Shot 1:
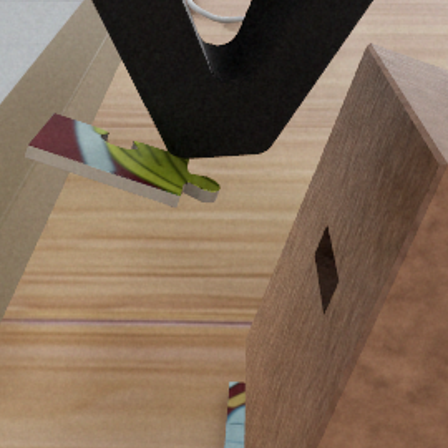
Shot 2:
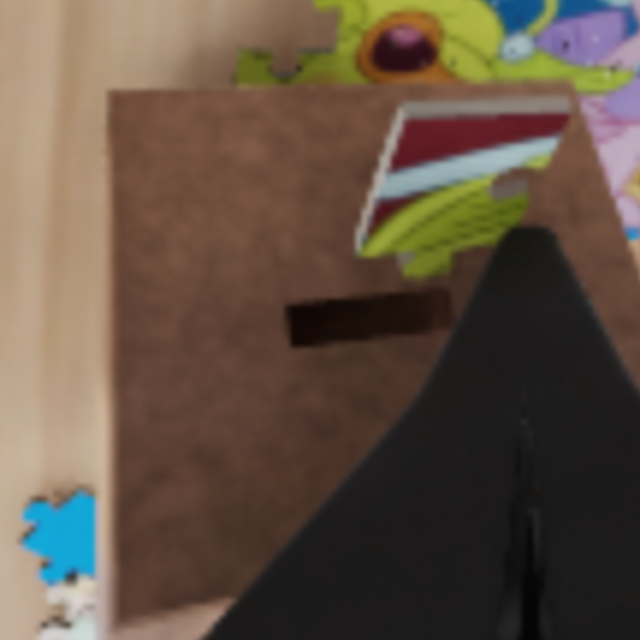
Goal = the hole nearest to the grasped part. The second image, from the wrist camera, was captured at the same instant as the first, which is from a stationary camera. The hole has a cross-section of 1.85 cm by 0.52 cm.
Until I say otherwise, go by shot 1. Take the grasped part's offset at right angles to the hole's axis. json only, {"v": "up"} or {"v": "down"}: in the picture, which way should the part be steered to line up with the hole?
{"v": "down"}
